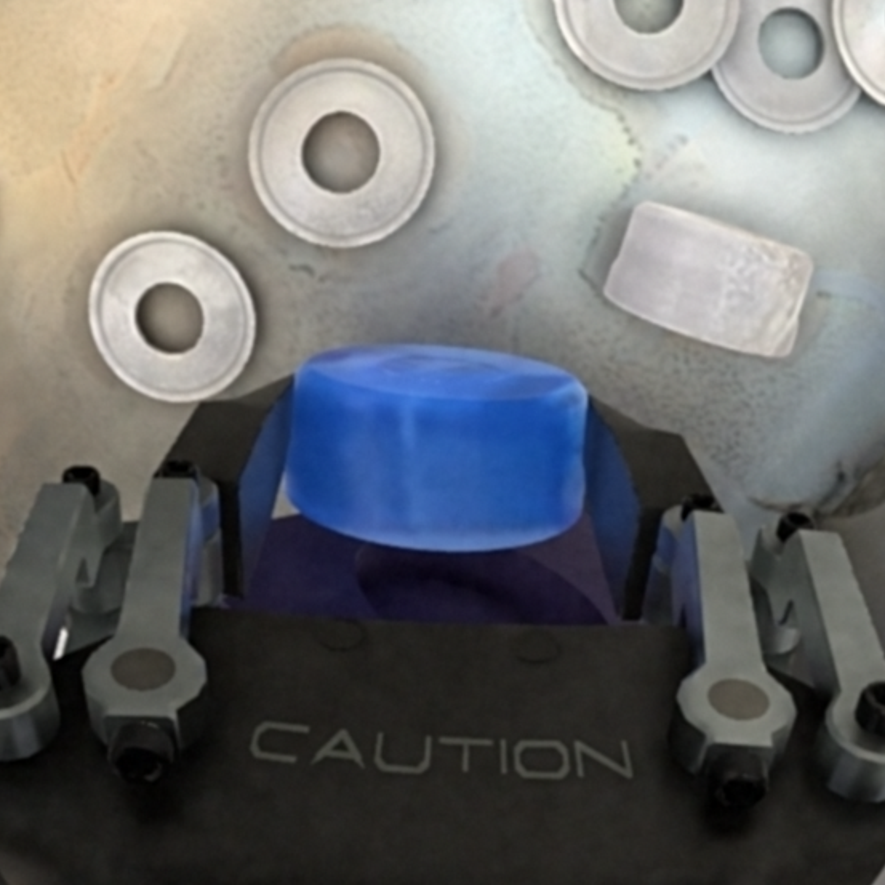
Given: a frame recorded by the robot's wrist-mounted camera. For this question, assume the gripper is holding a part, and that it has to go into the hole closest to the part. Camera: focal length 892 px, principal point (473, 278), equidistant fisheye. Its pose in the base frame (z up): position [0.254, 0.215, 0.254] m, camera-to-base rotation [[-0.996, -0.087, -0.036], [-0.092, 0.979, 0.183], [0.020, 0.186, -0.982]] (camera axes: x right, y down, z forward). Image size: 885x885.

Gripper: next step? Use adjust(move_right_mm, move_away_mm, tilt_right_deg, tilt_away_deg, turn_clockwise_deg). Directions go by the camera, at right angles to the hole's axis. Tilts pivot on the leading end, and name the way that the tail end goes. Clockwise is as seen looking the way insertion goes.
adjust(19.0, 11.5, 17, -2, 0)

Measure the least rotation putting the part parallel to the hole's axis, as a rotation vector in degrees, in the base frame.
[-5, 1, -16]

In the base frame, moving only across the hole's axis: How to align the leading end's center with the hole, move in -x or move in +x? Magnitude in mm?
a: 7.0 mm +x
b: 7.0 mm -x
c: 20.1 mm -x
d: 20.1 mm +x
c

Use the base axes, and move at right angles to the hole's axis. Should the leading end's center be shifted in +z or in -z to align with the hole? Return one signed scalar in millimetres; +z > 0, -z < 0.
-7.7

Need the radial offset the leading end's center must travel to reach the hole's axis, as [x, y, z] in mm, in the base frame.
[-20.1, 5.5, -7.7]

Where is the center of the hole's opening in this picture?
(488, 601)

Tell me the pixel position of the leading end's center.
(433, 493)

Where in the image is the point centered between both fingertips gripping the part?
(439, 394)

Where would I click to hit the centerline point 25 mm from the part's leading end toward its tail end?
(442, 369)

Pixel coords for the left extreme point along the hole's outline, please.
(360, 546)

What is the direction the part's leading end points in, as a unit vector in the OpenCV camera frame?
[-0.08, 0.99, 0.09]

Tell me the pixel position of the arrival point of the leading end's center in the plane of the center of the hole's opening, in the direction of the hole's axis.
(394, 590)
